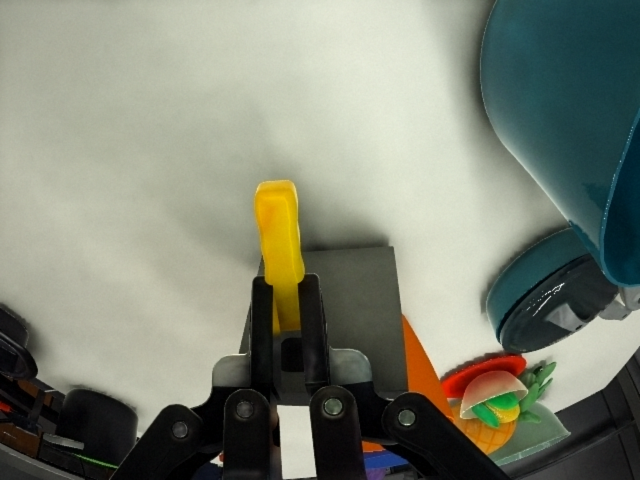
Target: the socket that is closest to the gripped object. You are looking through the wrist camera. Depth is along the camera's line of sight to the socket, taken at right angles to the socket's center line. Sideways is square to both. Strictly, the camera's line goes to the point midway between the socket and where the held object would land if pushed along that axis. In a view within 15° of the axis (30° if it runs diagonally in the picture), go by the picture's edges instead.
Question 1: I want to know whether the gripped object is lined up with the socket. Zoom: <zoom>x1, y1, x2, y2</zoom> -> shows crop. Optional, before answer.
<zoom>170, 180, 390, 400</zoom>
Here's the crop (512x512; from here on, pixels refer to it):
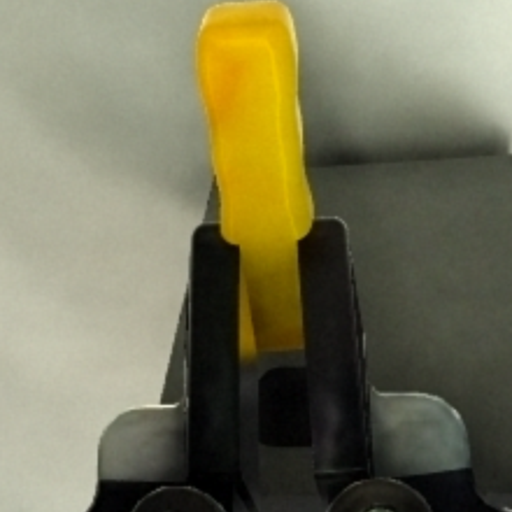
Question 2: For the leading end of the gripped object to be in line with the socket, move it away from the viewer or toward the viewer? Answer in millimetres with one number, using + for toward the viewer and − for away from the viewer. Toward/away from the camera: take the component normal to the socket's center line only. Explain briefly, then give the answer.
Leading end at (282, 331), socket at (299, 405)
Gap along the axis ≈ 16.3 mm
Pushed straight in, it lands at (303, 381)
Its miss has a component of 20.8 px away from the viewer
Scale that way ≈ 4.87 px/mm
Offset = 20.8 / 4.87 = 4.3 mm
So: +4.3
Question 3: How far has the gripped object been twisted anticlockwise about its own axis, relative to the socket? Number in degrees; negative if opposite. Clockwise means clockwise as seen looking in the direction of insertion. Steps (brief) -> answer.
Across its leading end, its midline runs from (249, 333) to (316, 329)
Matched to the socket, that would run from (249, 330) to (316, 333)
So it's rolled about 8° anticlockwise
So: +8
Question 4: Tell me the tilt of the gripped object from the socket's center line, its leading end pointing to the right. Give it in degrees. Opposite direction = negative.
-10
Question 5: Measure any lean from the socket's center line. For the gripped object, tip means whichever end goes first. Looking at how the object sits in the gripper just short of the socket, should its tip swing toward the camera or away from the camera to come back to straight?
Its tip should swing 10° away from the camera.
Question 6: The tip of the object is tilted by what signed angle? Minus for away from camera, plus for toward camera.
+10°
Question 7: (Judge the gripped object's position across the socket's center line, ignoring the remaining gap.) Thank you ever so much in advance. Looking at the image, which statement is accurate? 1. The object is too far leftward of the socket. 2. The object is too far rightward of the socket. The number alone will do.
2
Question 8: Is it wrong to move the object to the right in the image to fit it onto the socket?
Yes
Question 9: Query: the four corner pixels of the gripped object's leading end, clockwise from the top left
(250, 310), (316, 306), (317, 354), (247, 357)
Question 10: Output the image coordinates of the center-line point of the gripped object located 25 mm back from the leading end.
(266, 202)
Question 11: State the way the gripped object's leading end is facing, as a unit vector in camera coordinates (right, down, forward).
[0.04, 0.87, 0.50]
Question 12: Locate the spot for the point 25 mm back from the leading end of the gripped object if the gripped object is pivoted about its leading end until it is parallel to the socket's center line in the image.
(243, 230)
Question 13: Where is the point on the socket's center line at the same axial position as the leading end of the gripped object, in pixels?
(277, 357)
